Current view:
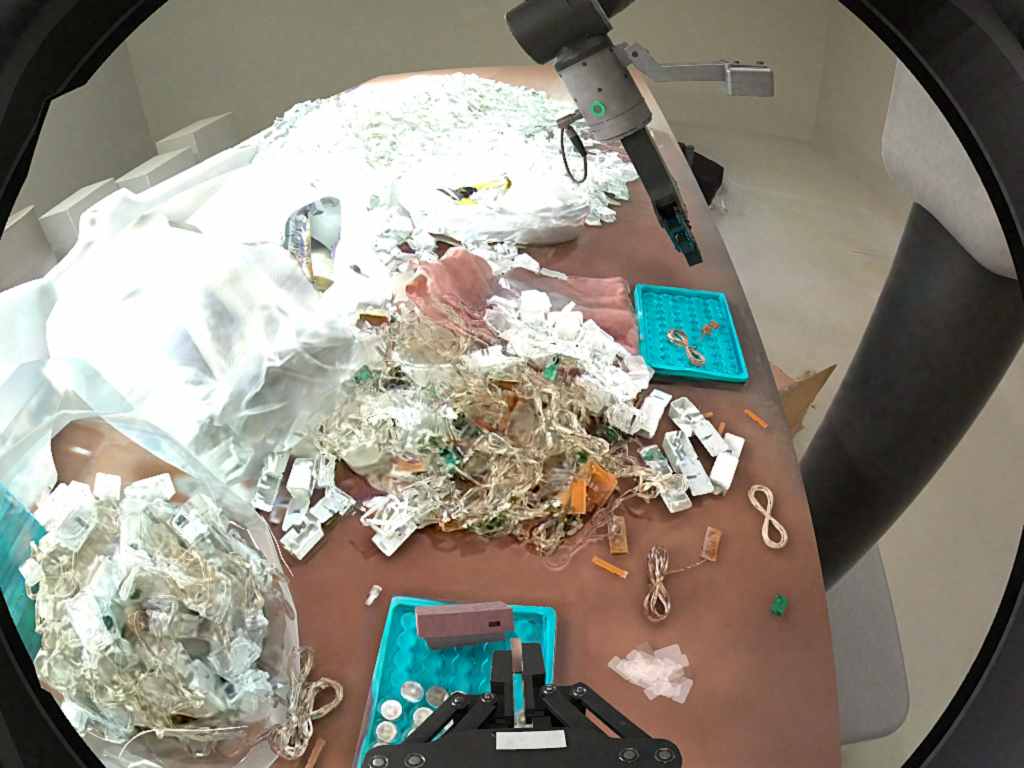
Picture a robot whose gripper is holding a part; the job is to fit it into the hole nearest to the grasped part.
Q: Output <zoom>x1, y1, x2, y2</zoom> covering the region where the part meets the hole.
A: <zoom>480, 610, 580, 710</zoom>
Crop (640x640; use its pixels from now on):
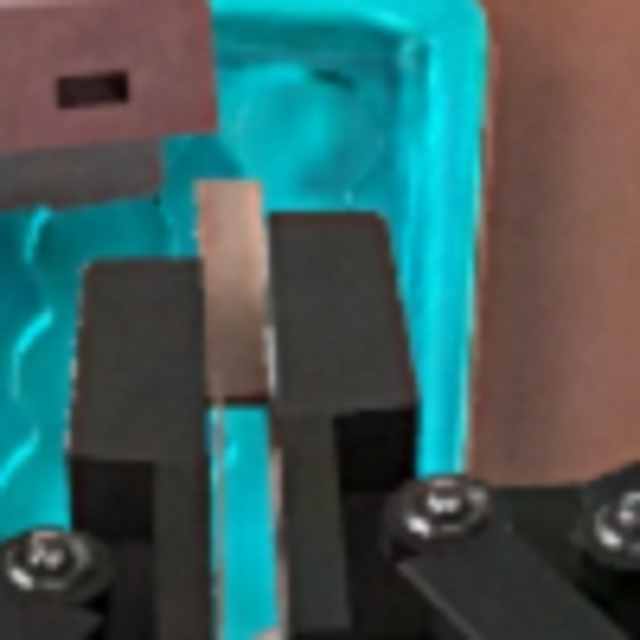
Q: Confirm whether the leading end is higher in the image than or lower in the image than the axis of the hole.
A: Lower
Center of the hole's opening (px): (92, 90)
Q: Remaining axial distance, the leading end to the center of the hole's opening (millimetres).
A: Unclear from nearly end-on: about 0 to 15 mm. A look from the side would help.
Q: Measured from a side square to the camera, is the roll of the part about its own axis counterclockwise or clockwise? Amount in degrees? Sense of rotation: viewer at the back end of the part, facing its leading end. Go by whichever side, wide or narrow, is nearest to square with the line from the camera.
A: Clockwise, 2 degrees
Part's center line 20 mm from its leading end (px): (236, 384)
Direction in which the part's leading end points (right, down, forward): [-0.02, -0.16, 0.99]
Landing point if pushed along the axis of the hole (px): (214, 175)
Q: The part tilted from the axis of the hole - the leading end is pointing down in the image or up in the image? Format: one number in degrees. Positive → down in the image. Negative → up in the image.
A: -27
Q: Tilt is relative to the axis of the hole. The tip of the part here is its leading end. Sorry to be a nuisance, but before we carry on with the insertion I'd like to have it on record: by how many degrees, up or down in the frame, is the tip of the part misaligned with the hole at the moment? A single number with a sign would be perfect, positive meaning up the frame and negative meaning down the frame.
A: +27°
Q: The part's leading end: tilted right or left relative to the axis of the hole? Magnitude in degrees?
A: Right, 10 degrees
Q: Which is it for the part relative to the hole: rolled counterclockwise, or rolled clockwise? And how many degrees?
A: Clockwise, 1 degree
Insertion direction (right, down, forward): [-0.21, 0.31, 0.93]
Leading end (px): (228, 187)
